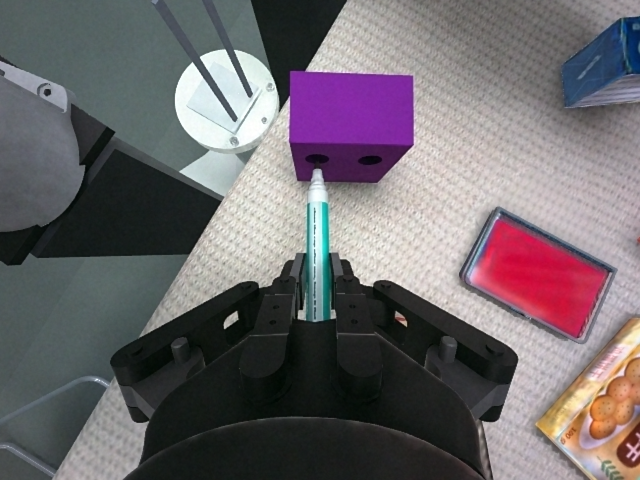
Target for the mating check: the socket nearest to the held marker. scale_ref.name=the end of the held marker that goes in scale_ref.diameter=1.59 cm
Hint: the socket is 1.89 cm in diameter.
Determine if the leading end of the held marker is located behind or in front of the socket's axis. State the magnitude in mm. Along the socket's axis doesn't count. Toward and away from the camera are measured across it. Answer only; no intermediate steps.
behind, 1.7 mm

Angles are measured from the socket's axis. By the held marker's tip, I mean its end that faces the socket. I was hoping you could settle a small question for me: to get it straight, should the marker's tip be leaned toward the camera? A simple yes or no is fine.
Yes

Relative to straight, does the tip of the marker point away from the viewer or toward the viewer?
away
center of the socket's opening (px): (317, 159)
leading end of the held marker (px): (317, 162)
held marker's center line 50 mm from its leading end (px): (317, 223)
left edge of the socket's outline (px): (305, 158)
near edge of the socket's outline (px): (317, 154)
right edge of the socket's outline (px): (329, 159)
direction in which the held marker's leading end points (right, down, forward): [-0.01, -0.97, 0.24]
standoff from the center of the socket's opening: 1.7 mm
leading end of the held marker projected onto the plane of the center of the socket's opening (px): (317, 160)
